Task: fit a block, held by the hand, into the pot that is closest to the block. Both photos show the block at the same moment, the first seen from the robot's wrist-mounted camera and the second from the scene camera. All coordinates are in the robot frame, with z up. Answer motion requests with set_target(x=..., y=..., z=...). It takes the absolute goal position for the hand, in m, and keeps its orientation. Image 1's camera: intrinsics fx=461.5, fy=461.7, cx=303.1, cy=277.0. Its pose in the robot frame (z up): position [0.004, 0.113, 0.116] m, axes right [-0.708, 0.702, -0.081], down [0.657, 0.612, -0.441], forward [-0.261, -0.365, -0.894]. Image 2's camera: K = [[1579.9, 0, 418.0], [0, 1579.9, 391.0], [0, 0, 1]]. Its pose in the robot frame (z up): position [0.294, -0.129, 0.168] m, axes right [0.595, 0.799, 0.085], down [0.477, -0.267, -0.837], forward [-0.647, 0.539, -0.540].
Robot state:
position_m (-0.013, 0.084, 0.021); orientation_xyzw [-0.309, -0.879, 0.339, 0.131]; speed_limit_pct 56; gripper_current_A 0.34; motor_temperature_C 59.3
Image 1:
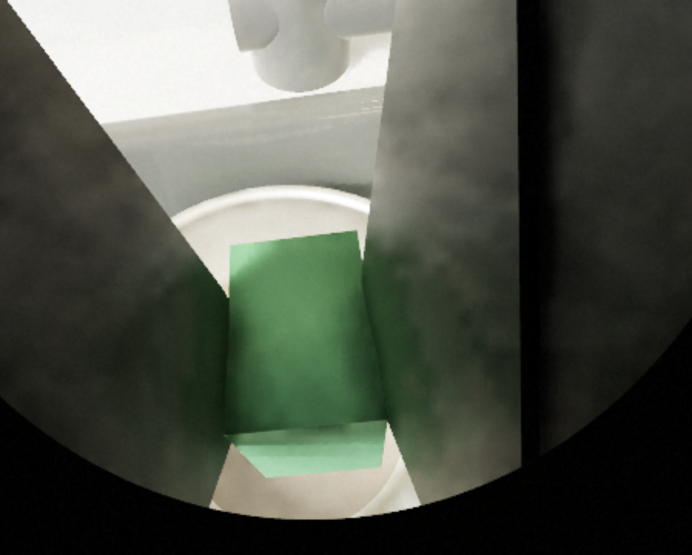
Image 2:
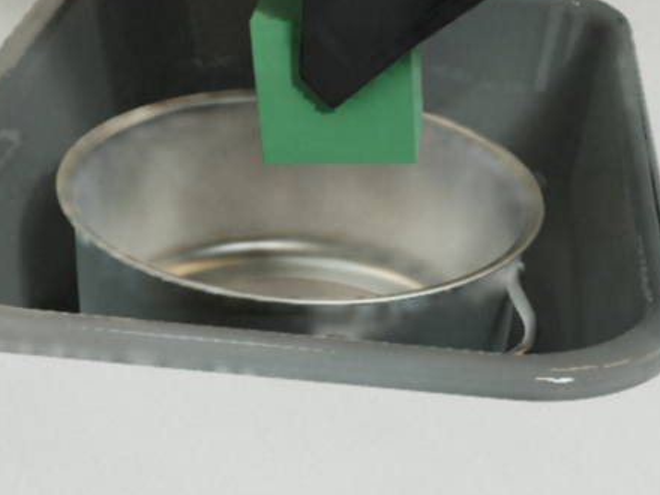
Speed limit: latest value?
56%
